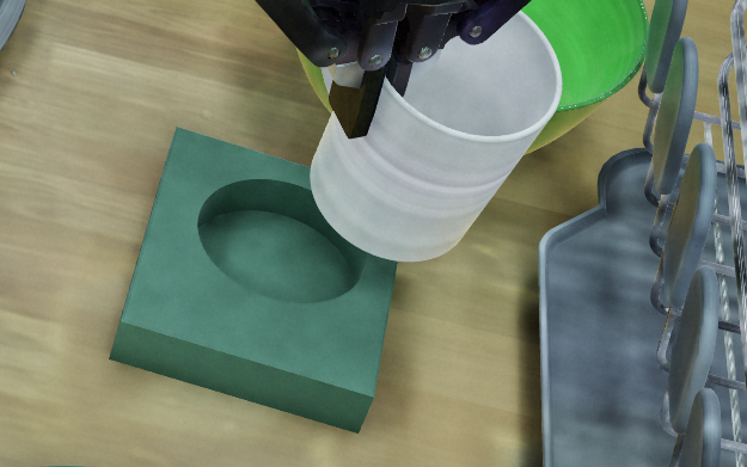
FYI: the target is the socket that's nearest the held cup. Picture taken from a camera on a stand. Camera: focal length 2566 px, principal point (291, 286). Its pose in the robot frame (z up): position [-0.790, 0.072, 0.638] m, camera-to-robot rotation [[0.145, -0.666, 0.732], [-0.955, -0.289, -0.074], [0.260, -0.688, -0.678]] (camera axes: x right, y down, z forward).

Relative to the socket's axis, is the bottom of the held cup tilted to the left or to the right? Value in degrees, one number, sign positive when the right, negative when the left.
-5
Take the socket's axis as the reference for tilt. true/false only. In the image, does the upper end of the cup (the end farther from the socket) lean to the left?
false
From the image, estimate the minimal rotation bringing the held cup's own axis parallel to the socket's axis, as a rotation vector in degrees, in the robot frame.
[-4, 9, 0]
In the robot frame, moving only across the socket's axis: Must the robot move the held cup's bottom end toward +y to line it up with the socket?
Yes
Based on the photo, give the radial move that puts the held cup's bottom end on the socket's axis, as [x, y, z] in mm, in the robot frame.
[-2.4, 32.4, 0.0]
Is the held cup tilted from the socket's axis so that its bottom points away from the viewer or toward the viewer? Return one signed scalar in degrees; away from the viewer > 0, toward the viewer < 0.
9
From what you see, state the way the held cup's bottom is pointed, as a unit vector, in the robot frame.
[0.16, 0.06, -0.99]
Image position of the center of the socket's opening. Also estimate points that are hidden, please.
(282, 239)
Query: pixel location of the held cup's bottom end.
(389, 194)
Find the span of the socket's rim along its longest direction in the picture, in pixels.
175 px
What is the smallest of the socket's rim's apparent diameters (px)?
115 px
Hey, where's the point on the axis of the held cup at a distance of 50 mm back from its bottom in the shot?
(434, 114)
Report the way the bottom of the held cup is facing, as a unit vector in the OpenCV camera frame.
[-0.30, 0.55, 0.78]
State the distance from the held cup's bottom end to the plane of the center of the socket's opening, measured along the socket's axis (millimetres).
35.9 mm
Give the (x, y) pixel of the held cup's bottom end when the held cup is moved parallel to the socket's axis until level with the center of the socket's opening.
(363, 259)
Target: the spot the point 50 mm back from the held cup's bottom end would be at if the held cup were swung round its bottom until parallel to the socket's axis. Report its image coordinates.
(428, 97)
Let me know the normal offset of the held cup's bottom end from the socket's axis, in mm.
32.5 mm
